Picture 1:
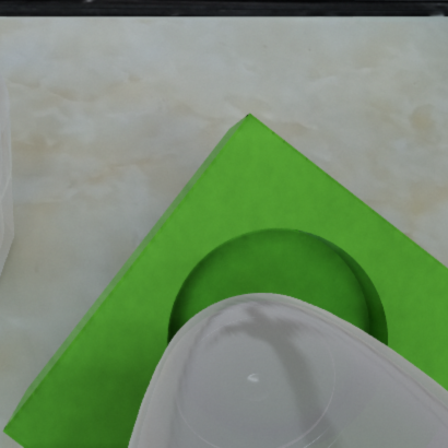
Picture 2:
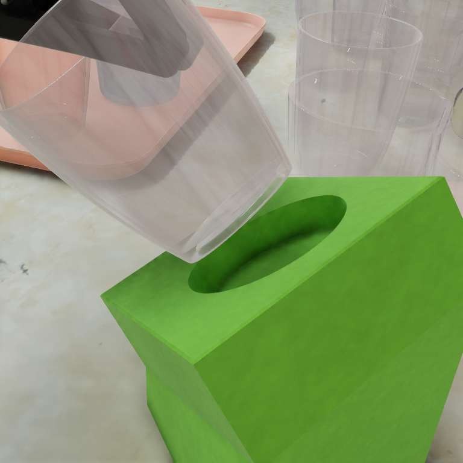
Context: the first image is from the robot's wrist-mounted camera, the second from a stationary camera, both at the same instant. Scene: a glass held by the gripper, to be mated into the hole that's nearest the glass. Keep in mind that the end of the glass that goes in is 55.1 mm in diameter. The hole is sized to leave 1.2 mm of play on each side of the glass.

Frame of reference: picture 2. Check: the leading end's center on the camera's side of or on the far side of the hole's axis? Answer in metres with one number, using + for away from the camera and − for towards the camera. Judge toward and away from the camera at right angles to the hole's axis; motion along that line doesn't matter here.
0.0111
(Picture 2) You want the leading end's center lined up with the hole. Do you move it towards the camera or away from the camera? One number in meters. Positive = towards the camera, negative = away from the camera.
0.0111
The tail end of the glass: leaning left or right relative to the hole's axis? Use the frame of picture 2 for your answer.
Left
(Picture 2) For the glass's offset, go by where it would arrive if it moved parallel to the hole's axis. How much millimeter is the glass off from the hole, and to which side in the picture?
2.9 mm to the left
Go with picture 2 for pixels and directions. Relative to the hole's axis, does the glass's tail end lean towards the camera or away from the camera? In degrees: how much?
8 degrees away
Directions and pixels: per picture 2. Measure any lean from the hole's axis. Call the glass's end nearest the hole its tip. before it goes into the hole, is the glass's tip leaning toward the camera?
yes
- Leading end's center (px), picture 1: (254, 381)
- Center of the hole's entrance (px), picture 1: (278, 339)
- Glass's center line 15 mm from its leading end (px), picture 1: (268, 420)
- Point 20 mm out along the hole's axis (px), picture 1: (299, 359)
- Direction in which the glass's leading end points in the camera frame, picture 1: [-0.05, -0.26, 0.96]
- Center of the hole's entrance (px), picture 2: (265, 241)
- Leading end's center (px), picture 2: (240, 214)
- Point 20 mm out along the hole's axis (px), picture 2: (236, 188)
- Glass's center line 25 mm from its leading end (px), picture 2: (189, 160)
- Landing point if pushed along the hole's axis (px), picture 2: (252, 236)
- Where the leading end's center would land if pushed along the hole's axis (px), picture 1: (248, 371)
